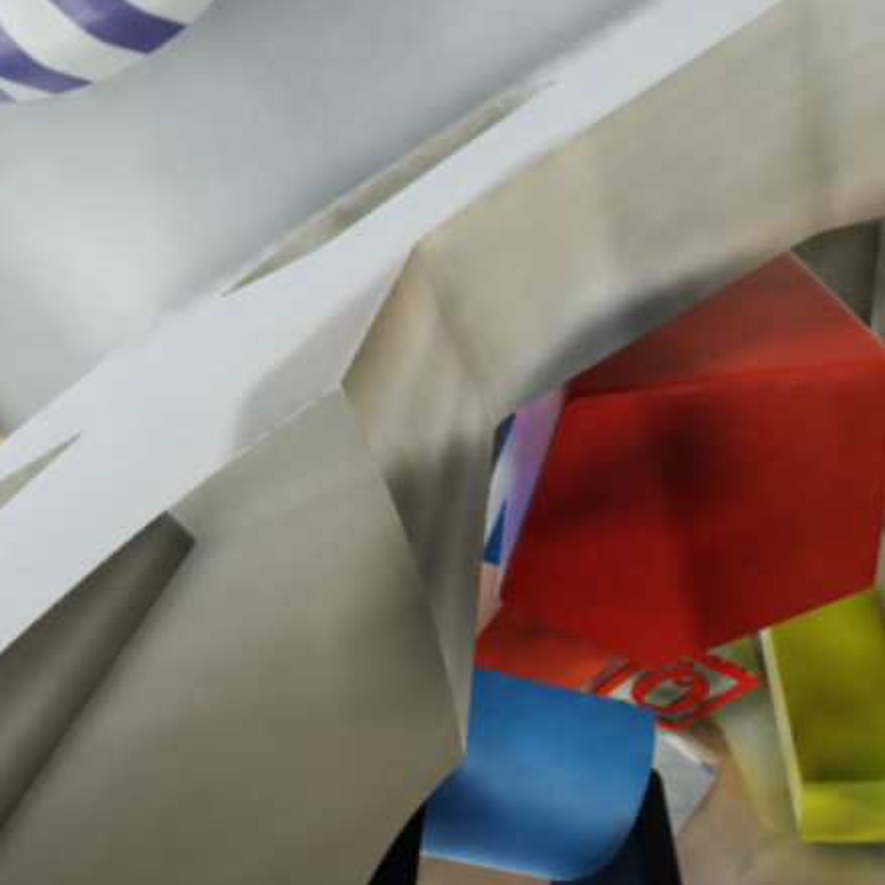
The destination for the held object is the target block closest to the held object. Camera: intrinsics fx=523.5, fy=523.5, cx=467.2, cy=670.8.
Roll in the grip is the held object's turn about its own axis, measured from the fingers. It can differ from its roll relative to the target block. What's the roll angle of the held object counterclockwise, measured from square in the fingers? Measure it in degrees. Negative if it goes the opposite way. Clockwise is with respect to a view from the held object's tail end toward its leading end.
11

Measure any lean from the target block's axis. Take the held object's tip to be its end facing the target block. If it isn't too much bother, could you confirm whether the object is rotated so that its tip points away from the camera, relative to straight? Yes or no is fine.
No

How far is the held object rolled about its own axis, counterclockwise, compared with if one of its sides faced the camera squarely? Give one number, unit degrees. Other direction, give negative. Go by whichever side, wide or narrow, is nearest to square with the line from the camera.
-13

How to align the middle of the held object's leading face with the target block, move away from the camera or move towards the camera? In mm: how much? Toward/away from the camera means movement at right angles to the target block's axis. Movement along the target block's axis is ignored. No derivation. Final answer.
33.0 mm away

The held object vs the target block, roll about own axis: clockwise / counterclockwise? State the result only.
counterclockwise
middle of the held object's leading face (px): [501, 750]
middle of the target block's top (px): [506, 691]
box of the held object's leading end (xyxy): [393, 655, 657, 810]
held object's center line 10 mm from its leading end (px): [495, 810]
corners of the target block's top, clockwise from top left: [513, 589], [636, 643], [501, 758], [408, 726]
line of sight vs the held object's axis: 64°
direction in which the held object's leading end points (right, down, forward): [0.13, -0.82, 0.56]
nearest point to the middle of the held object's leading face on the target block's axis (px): [494, 829]
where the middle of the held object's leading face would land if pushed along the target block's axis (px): [514, 595]
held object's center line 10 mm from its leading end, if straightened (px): [496, 809]
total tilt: 4°
